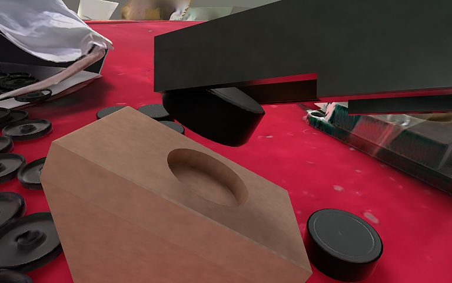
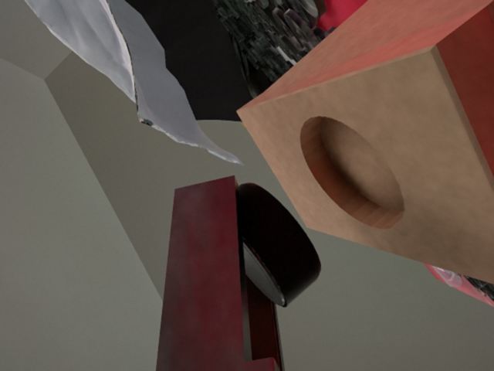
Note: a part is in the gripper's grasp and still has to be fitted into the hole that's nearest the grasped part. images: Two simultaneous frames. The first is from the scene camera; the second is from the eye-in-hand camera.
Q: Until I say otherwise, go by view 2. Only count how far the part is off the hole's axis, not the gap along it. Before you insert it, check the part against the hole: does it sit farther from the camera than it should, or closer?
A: Farther

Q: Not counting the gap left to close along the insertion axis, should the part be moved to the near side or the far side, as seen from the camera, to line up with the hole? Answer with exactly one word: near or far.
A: near
